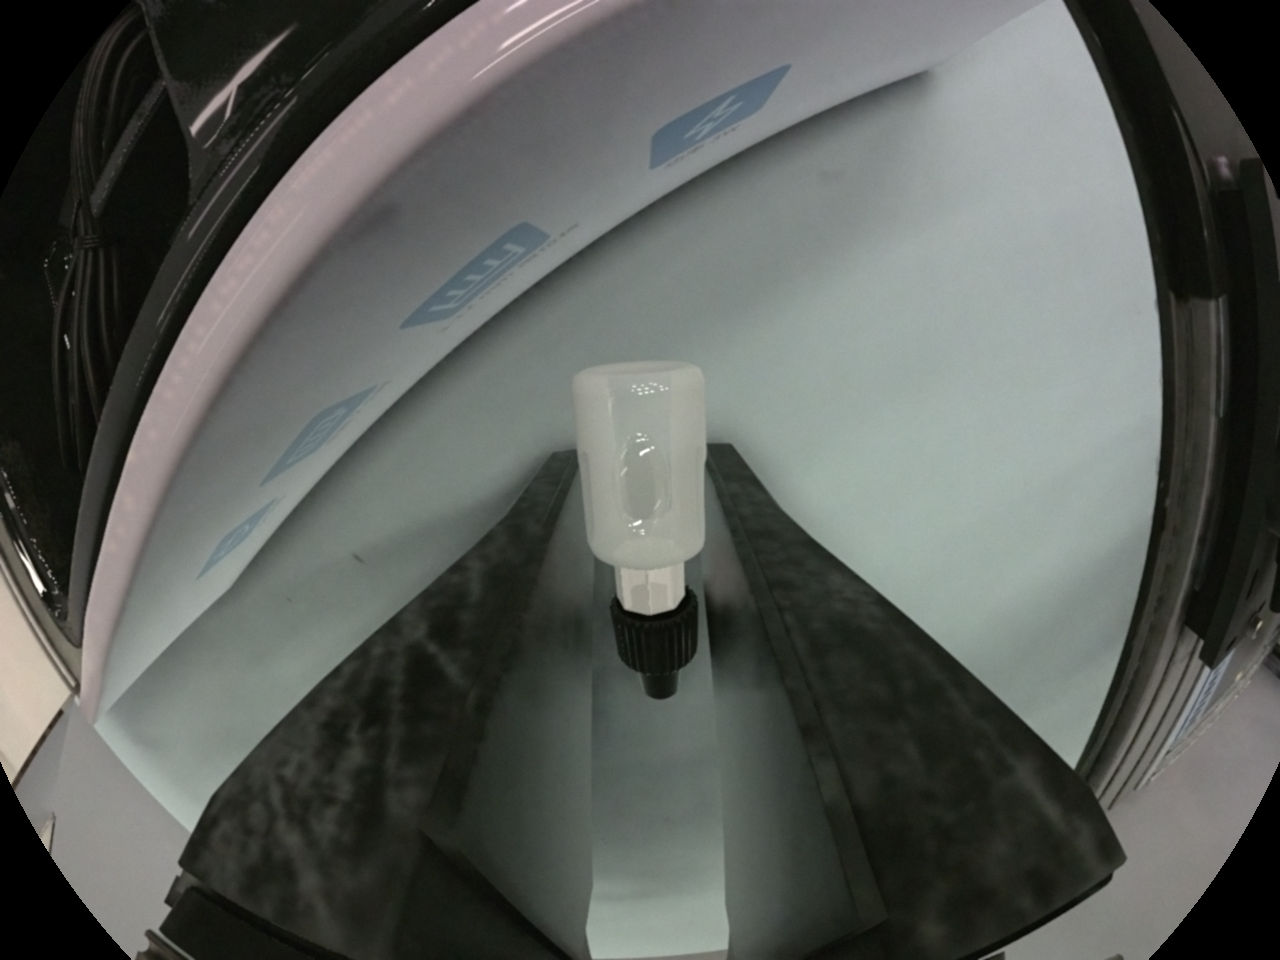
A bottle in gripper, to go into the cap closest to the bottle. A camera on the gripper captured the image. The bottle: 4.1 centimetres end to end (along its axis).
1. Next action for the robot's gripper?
It's lined up and straight, so guide it straight in.
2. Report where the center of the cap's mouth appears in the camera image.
[653, 599]
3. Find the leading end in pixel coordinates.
[650, 595]
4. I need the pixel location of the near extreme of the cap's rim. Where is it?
[655, 622]
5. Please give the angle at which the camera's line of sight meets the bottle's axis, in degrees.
57°
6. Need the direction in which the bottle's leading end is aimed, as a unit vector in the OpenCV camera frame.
[0.06, 0.94, 0.33]
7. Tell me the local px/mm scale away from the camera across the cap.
3.1
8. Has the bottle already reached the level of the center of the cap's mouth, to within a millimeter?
yes
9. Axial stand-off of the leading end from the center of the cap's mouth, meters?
0.0007 m
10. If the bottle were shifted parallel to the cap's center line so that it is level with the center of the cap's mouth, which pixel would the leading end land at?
[651, 598]
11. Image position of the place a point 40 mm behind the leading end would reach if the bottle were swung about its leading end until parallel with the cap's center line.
[631, 373]
